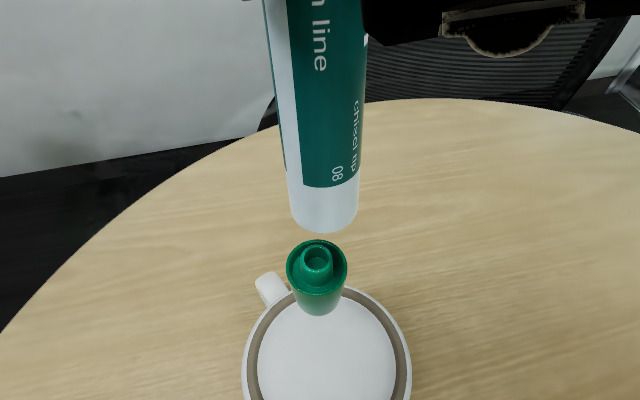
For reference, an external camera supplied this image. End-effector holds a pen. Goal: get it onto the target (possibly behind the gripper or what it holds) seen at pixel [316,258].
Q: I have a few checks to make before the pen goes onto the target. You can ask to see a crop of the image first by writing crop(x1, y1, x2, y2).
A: crop(250, 80, 480, 310)
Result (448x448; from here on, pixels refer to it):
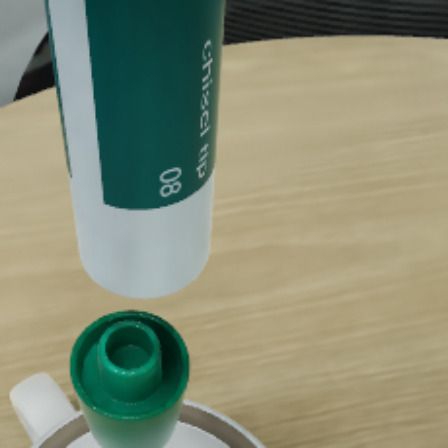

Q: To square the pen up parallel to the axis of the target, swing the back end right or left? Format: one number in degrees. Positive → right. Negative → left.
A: 1

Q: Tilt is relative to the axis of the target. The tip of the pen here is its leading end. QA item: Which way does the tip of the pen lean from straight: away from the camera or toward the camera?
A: The tip leans 4° toward the camera.

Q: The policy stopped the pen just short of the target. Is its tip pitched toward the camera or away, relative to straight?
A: Its tip is pitched toward the camera.

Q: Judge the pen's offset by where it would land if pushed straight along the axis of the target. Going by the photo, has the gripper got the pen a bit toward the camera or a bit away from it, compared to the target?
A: A bit away from the camera, 8.3 mm.

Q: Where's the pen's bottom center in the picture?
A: [144, 247]

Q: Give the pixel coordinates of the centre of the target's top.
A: [129, 347]

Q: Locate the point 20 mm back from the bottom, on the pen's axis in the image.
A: [140, 141]

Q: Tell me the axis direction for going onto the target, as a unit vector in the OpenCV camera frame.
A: [0.01, 0.59, 0.81]

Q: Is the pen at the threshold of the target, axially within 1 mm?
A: No

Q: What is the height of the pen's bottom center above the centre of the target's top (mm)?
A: 13.9

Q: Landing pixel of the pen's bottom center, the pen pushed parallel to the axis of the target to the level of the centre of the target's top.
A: [144, 298]

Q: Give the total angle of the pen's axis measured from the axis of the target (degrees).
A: 4
